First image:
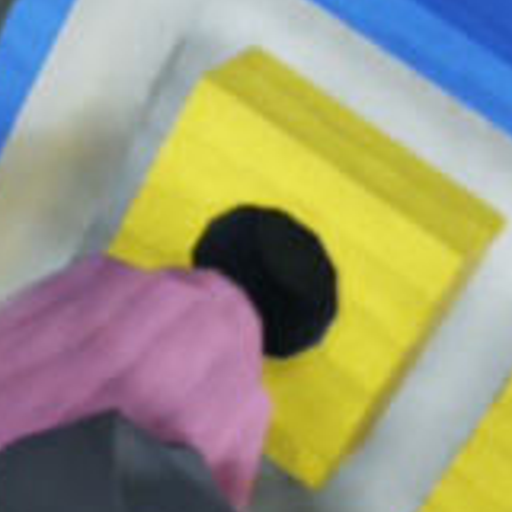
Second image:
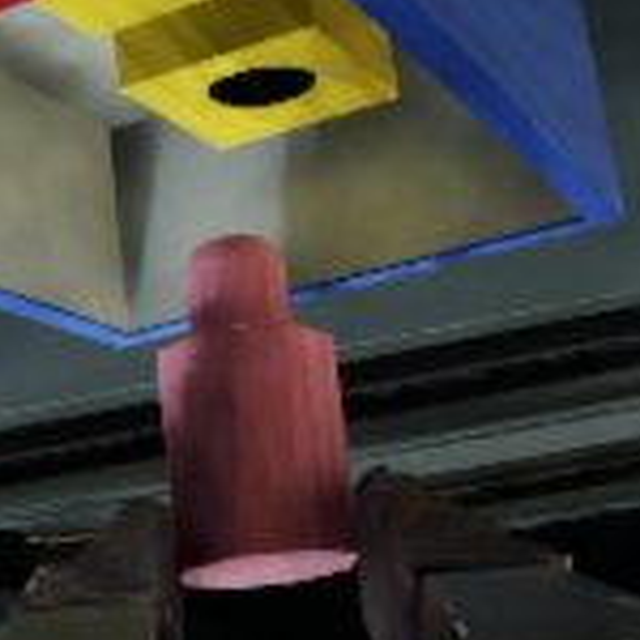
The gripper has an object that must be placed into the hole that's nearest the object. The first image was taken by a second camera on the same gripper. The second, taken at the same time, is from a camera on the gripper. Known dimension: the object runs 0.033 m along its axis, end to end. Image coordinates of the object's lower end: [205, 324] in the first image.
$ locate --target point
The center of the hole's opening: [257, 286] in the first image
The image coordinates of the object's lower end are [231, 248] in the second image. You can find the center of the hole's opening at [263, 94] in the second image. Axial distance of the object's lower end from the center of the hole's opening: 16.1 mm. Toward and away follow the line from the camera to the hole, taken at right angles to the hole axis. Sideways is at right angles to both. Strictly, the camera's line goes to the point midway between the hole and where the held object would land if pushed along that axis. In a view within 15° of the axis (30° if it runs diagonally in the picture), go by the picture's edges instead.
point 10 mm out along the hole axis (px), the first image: [194, 335]
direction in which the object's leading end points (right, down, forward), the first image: [0.47, -0.32, 0.82]
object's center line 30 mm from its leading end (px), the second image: [265, 540]
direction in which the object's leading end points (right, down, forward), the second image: [-0.11, -0.96, 0.27]
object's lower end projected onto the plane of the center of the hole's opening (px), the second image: [213, 102]
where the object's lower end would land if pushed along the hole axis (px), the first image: [308, 245]
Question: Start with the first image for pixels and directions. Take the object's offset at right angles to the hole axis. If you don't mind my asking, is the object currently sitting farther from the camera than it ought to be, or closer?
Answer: closer
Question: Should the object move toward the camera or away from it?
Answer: away
